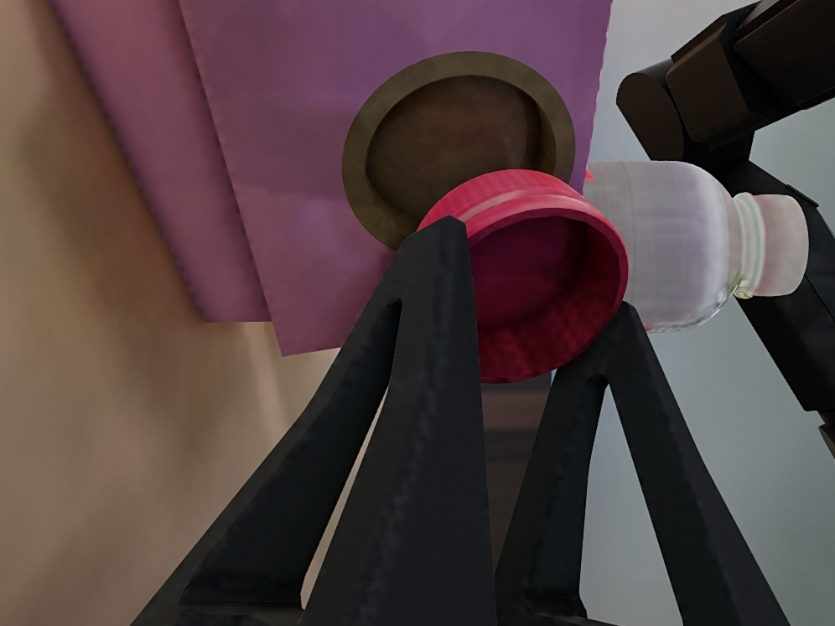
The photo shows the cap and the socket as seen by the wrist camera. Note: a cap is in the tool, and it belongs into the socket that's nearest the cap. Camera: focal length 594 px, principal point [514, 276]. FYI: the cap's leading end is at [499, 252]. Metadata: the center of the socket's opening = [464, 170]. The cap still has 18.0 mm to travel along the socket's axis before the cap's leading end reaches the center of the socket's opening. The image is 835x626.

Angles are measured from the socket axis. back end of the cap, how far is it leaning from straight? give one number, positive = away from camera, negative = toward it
-2°

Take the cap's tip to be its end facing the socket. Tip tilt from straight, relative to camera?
2° away from the camera.

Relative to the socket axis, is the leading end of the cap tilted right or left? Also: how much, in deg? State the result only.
left, 4 degrees

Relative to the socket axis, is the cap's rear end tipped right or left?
right

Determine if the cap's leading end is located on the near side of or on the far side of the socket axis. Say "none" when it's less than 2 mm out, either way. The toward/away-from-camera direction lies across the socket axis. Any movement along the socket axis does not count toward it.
far side
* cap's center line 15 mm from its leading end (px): [524, 295]
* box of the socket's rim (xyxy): [364, 74, 555, 247]
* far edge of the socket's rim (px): [493, 239]
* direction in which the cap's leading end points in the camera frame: [-0.33, -0.58, 0.75]
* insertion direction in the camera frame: [-0.27, -0.63, 0.73]
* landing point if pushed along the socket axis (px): [479, 205]
